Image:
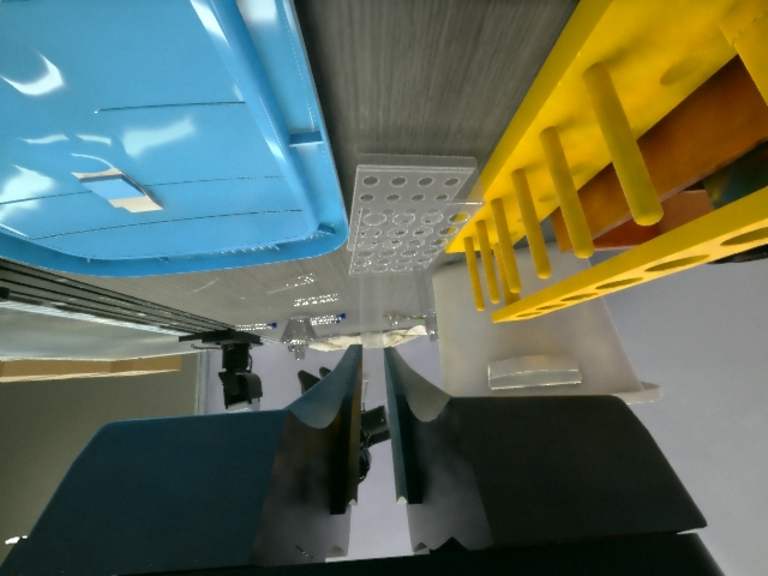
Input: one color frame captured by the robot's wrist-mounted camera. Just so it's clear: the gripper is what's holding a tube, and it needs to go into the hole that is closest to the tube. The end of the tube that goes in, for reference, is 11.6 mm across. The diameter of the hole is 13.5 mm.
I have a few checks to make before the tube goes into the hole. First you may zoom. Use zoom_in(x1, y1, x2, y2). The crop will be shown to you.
zoom_in(300, 170, 480, 350)
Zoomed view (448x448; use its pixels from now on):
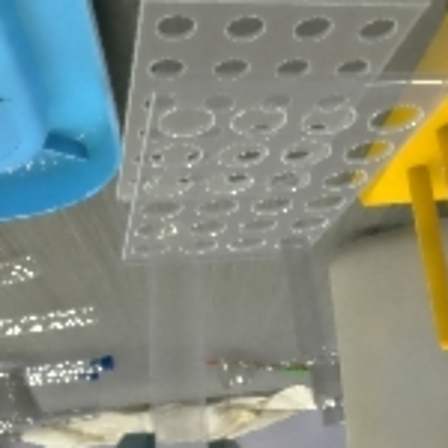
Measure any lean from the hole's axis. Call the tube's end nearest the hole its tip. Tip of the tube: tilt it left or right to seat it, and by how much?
Left by 3°
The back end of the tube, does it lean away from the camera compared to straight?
No
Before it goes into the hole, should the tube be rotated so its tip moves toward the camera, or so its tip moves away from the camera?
It should be rotated so its tip moves toward the camera.
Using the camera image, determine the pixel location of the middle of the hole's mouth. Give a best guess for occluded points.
[186, 123]
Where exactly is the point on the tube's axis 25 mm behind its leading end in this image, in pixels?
[175, 319]
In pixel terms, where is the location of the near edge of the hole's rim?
[185, 109]
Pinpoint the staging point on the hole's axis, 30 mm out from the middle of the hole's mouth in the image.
[199, 236]
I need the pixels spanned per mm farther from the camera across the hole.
2.0
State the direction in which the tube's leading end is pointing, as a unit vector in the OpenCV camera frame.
[-0.05, -0.90, 0.43]
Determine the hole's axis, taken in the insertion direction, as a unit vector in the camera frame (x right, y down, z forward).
[-0.11, -0.96, 0.26]
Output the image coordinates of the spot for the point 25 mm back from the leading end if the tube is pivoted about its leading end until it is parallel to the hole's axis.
[182, 325]
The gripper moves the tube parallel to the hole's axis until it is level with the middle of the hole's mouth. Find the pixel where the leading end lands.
[161, 126]
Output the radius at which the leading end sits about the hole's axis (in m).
0.0062
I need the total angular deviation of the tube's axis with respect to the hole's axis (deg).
11
